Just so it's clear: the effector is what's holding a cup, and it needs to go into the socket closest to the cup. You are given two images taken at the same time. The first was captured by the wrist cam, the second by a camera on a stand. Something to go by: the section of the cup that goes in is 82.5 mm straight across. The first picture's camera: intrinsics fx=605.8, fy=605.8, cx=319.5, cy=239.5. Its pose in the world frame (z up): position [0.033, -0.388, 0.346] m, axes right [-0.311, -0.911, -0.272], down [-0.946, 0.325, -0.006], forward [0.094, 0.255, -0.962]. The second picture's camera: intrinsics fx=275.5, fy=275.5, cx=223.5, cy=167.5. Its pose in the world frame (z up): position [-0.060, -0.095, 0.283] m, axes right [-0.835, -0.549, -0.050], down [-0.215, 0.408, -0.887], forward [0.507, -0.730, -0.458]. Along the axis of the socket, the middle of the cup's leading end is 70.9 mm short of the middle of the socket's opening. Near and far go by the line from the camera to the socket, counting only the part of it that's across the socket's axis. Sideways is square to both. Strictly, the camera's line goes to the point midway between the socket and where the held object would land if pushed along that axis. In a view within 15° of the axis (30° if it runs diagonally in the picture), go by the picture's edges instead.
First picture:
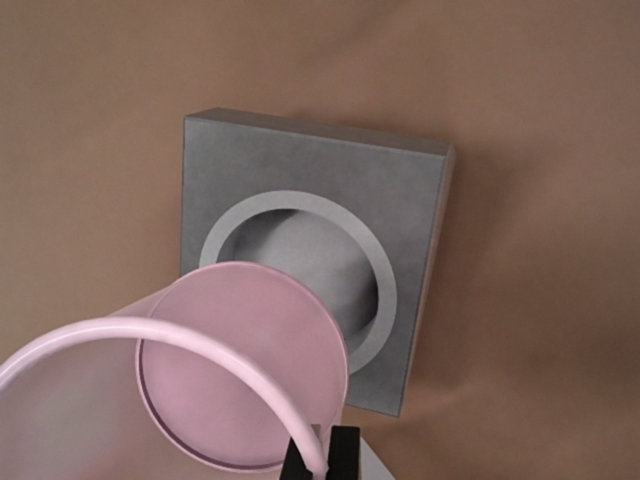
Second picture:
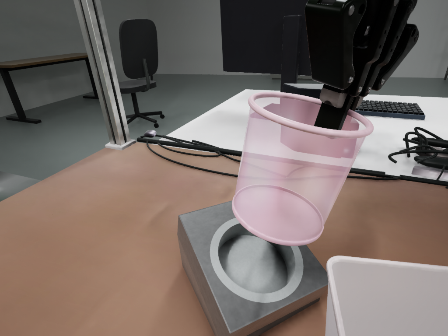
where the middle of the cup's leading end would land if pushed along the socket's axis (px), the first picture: (296, 294)
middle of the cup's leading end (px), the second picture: (276, 212)
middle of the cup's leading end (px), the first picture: (242, 367)
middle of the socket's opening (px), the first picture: (293, 291)
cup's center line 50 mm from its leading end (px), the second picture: (292, 164)
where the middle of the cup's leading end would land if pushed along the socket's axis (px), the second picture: (258, 254)
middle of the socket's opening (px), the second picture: (256, 253)
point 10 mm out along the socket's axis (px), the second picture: (259, 248)
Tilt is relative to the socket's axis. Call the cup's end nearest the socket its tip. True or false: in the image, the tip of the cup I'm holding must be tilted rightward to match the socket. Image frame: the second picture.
False
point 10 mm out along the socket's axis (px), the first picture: (287, 299)
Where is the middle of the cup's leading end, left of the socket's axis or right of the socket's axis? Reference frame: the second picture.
right
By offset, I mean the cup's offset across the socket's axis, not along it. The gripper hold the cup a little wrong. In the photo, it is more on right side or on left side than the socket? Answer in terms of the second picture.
Right side
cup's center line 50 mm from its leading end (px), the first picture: (200, 424)
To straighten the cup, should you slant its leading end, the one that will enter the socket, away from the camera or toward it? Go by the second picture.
away
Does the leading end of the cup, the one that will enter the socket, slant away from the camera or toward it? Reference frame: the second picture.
toward
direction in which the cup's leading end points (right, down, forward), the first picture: [0.12, -0.14, 0.98]
